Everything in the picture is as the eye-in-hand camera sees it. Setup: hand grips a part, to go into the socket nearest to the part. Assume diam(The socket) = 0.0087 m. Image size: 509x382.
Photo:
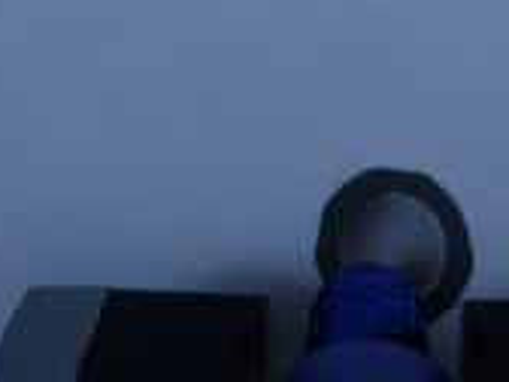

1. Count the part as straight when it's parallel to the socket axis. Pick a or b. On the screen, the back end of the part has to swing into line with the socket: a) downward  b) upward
b
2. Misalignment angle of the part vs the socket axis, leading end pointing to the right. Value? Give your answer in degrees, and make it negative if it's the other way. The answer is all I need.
2
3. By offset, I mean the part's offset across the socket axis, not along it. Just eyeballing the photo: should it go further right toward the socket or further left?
It should go further right.
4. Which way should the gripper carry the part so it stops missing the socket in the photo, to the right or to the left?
It should carry it to the right.
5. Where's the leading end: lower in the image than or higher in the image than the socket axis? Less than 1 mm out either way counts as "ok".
lower
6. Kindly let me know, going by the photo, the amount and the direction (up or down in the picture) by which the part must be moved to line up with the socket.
Up, 4 mm
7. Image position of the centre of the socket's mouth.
x=393, y=249
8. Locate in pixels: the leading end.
x=367, y=318
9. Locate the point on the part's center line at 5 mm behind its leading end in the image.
x=365, y=346
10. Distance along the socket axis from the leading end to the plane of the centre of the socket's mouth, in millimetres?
Unclear from nearly end-on: probably 10 to 23 mm. A side view would settle it.
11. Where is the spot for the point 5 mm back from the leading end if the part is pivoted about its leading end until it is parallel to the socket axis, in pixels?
x=368, y=323
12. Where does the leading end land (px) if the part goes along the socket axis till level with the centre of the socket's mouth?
x=367, y=306
